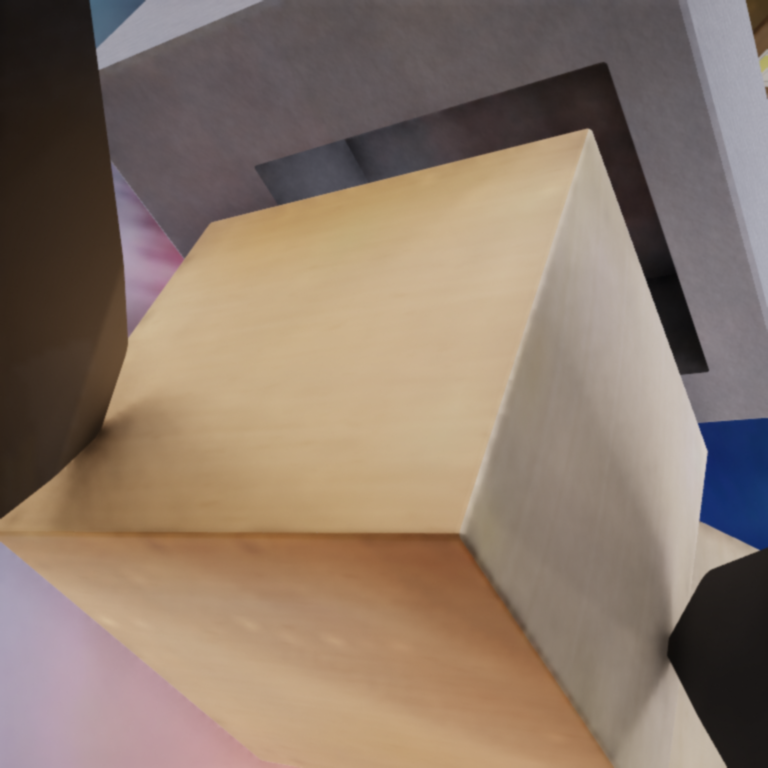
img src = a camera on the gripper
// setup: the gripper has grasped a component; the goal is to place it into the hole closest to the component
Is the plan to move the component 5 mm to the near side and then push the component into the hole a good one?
No. That move goes the wrong way. Move the component 5 mm to the far side. Then slide it straight in.
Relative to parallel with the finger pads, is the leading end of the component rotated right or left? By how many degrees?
4.4° right
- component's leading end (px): (460, 337)
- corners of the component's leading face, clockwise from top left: (209, 221), (591, 125), (708, 451), (381, 465)
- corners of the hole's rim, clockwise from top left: (253, 166), (606, 60), (709, 371), (405, 403)
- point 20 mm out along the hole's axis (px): (453, 352)
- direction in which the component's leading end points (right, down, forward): [0.32, -0.72, 0.61]
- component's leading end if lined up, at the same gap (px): (452, 356)
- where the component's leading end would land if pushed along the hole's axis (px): (491, 250)
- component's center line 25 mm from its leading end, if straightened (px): (414, 466)
